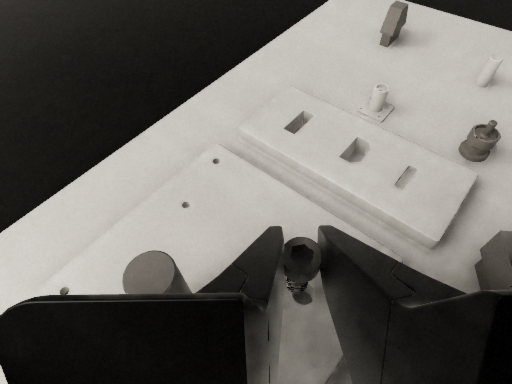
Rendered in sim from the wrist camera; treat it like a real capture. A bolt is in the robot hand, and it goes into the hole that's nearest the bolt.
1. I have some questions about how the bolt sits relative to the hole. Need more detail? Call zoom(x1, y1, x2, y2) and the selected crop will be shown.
zoom(250, 230, 350, 330)
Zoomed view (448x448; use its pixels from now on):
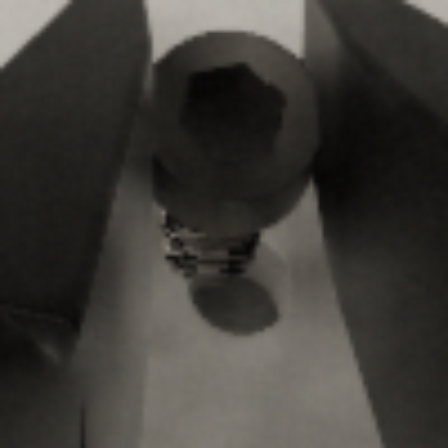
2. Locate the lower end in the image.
(207, 239)
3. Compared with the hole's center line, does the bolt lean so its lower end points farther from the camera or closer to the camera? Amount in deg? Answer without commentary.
3 degrees farther
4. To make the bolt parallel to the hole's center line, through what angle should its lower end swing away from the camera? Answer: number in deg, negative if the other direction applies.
-3
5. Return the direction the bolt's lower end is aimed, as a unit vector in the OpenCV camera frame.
[0.04, 0.54, 0.84]
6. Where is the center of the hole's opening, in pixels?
(240, 283)
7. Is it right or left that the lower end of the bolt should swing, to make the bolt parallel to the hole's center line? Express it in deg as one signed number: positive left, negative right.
-1
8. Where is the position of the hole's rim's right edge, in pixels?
(290, 294)
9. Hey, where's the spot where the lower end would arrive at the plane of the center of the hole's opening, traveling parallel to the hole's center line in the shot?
(201, 276)
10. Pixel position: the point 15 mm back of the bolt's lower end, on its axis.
(219, 178)
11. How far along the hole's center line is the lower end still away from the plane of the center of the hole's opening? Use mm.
9.1 mm
